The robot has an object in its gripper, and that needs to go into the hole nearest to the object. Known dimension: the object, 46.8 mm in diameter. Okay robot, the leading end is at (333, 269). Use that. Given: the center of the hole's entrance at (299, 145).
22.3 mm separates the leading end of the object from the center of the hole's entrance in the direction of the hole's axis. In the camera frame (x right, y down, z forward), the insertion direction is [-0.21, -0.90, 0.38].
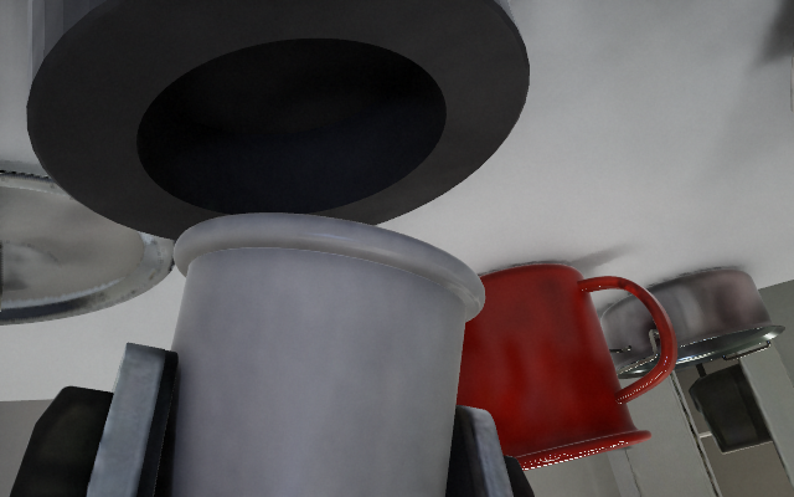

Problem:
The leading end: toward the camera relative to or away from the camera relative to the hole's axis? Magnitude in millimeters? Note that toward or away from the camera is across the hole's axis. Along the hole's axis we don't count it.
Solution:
Away, 1.1 mm

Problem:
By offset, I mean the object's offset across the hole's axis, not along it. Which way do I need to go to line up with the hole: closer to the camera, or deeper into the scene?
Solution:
Closer to the camera.

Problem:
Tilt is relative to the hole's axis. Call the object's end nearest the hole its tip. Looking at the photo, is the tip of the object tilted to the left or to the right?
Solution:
To the right.

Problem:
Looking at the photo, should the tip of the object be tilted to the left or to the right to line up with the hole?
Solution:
To the left.

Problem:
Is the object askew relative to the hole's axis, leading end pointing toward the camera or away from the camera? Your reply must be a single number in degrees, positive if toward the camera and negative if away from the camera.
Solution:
4

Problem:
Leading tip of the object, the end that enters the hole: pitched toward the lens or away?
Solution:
Toward the lens

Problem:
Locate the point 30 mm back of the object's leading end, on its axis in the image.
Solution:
(299, 474)

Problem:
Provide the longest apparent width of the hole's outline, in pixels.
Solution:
312 px

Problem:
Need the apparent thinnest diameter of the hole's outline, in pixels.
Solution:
175 px

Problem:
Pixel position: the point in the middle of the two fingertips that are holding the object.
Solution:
(301, 400)

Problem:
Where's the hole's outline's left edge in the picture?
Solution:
(144, 170)

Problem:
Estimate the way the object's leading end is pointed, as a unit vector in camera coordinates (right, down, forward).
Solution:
[0.12, -0.93, 0.34]

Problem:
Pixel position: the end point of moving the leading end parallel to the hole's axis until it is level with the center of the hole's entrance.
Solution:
(311, 147)
